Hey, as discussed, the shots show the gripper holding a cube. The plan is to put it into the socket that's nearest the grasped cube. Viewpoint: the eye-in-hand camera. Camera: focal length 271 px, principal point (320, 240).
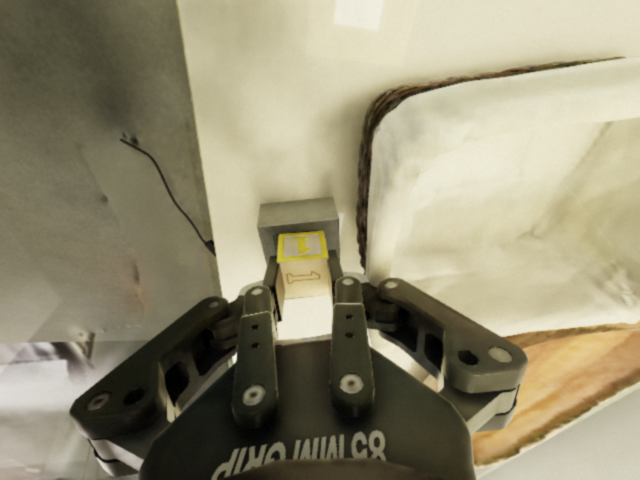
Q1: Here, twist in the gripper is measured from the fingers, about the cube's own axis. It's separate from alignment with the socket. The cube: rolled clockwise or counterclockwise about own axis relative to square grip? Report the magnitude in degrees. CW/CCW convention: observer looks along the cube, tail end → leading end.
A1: Clockwise, 1°

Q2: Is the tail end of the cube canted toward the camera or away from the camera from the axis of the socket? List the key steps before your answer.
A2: If it were straight, the cube would be seen about 40° from end-on
It's seen about 36° from end-on
Its tail end leans 40 - 36 = 4° toward the camera, so its leading end points away from the camera
So: Toward

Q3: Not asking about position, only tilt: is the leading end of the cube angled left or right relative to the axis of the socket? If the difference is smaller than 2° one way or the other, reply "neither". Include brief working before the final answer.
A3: Leading end at (302, 250)
30 mm back along its center line: (304, 279)
If it were straight, that would be at (305, 282)
The difference has a component of 0.9 px left
At about 1.66 px/mm, that's 0.9 / 1.66 = 0.5 mm
Its tail end leans asin(0.5 / 30) = 1° that way, so its leading end points right
So: neither

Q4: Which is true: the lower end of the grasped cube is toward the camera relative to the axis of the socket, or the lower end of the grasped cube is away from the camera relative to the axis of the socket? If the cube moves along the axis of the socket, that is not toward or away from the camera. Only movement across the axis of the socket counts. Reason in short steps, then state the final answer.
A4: Leading end at (302, 250), socket at (297, 250)
Gap along the axis ≈ 2.9 mm
Pushed straight in, it lands at (302, 247)
Its miss has a component of 1.9 px toward the camera
Scale that way ≈ 1.1 px/mm
Offset = 1.9 / 1.1 = 1.7 mm
So: Toward

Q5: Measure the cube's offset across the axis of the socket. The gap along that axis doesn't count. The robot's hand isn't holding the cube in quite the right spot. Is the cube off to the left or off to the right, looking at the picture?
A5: It's off to the right.

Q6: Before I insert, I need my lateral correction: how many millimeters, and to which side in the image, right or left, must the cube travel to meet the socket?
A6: 3.5 mm, left

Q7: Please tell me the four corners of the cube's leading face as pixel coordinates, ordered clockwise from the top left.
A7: (278, 233), (323, 230), (325, 265), (283, 269)

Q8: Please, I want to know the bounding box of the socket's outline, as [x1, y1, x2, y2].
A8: [271, 229, 321, 268]

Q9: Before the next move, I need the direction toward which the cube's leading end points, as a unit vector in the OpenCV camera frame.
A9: [-0.08, -0.55, 0.83]
